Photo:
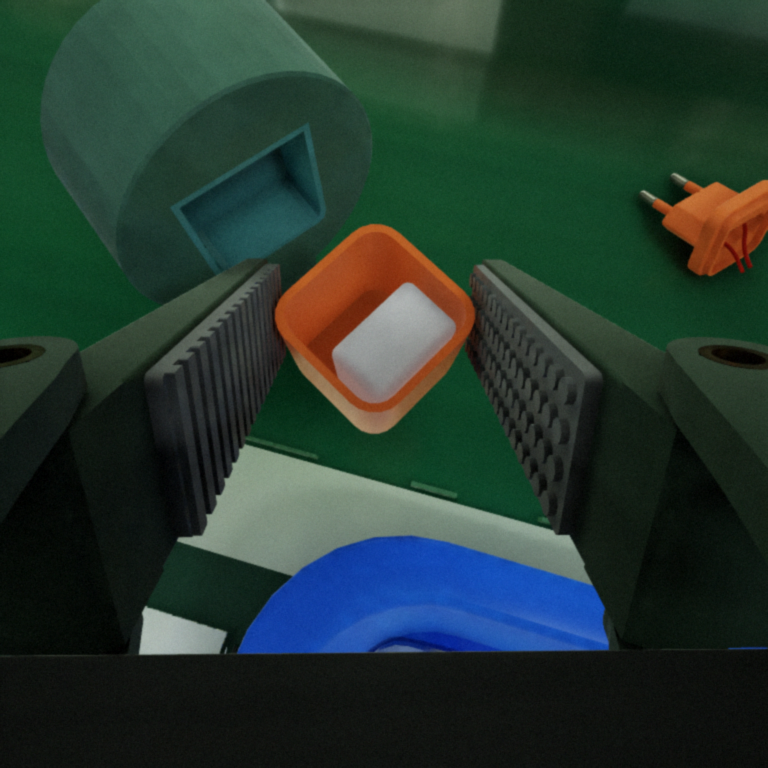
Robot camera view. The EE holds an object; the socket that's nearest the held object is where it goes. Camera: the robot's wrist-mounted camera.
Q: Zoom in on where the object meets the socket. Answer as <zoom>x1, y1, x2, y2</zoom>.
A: <zoom>100, 20, 510, 430</zoom>
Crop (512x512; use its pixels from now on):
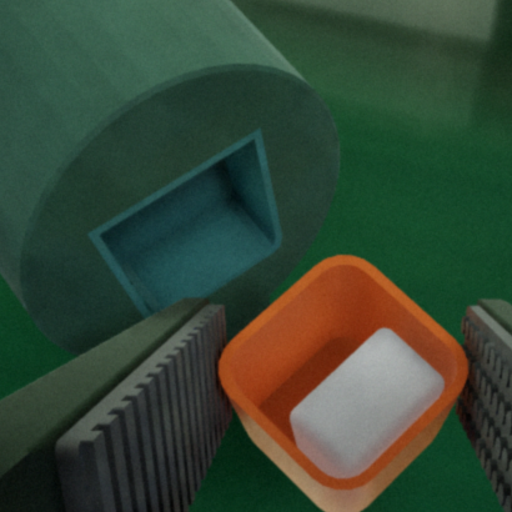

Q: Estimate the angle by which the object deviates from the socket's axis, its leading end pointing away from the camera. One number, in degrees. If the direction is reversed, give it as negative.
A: -5

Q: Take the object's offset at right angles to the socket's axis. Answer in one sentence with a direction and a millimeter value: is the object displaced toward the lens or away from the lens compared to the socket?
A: It is displaced 3.3 mm toward the lens.

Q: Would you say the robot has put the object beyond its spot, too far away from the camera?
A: No

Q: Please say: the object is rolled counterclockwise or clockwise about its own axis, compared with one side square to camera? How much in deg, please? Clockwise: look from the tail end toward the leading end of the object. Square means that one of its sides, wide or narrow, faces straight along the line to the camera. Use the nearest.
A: Clockwise, 14°

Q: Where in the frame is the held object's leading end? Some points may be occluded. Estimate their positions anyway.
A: [282, 340]

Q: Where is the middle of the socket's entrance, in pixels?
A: [200, 240]

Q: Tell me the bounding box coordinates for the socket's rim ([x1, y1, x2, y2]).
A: [99, 138, 277, 324]

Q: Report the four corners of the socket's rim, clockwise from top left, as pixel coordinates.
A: [99, 234], [254, 138], [277, 245], [157, 324]

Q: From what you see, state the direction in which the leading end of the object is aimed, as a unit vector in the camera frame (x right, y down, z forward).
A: [-0.71, -0.69, 0.15]

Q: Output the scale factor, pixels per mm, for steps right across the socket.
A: 4.8

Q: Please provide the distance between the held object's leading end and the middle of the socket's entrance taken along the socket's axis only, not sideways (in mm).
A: 30.5 mm

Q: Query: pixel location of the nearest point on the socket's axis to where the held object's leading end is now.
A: [286, 347]

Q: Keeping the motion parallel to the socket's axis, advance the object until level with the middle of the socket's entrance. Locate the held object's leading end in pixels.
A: [195, 232]
